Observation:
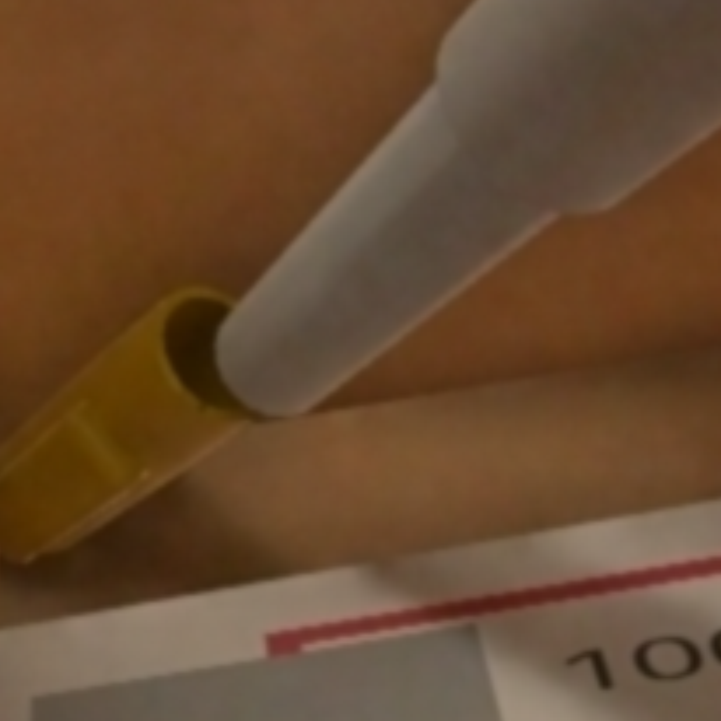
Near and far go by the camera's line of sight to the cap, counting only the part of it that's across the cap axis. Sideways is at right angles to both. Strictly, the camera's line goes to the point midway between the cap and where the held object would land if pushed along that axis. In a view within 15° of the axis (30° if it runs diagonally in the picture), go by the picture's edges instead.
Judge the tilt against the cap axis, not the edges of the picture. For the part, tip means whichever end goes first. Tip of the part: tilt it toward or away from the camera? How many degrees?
Toward, 13°
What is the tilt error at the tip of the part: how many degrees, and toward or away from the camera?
13° away from the camera
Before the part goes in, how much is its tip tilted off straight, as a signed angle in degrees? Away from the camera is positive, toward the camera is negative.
+13°
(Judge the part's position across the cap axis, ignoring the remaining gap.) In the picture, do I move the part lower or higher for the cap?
Move it higher in the picture.
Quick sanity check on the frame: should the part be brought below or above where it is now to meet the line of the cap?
Above
